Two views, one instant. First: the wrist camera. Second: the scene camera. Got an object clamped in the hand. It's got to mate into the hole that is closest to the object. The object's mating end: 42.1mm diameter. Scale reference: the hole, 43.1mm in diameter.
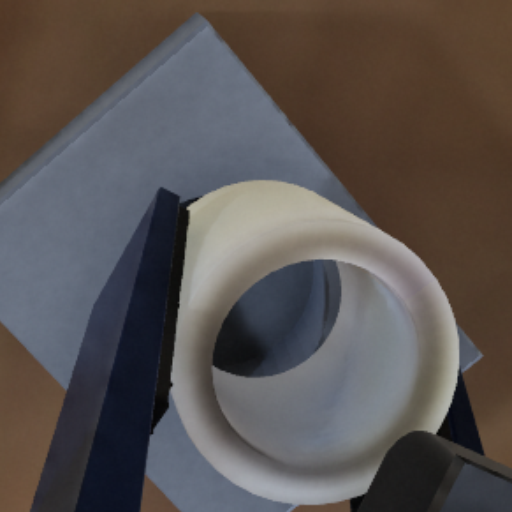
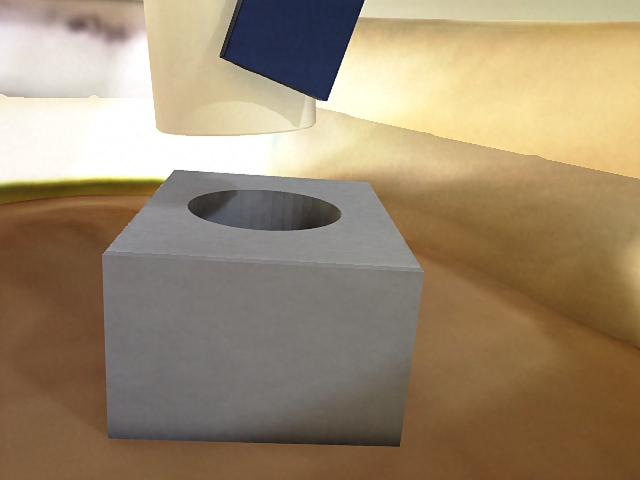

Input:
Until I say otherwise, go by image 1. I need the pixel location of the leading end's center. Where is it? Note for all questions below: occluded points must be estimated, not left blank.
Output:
(259, 295)

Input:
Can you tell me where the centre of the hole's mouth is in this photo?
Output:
(222, 301)

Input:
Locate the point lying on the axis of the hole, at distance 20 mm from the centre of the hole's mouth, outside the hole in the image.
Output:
(229, 329)

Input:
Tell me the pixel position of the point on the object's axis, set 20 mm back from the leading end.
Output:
(281, 321)

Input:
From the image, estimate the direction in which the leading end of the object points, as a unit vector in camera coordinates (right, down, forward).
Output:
[-0.17, -0.20, 0.96]

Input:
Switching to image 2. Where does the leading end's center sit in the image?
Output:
(237, 126)

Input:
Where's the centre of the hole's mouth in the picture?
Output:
(265, 207)

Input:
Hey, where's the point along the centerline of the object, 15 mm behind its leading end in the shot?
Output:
(233, 68)

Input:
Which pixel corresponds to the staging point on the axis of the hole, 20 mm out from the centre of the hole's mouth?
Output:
(269, 137)

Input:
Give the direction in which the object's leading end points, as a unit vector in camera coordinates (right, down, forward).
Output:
[0.02, 0.96, 0.29]

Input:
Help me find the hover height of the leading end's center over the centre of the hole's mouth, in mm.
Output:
22.4

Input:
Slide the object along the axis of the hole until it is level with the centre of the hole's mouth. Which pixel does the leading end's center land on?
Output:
(234, 207)

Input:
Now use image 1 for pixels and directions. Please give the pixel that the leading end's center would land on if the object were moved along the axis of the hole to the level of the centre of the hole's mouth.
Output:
(249, 266)

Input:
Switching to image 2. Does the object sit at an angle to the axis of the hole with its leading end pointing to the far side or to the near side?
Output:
Near side

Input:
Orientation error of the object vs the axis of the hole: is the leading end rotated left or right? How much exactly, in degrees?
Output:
6 deg right

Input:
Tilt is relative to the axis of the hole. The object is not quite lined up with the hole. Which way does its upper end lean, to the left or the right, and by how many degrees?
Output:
To the left, 6°

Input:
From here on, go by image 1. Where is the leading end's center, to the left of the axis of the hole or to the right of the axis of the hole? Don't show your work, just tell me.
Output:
Right
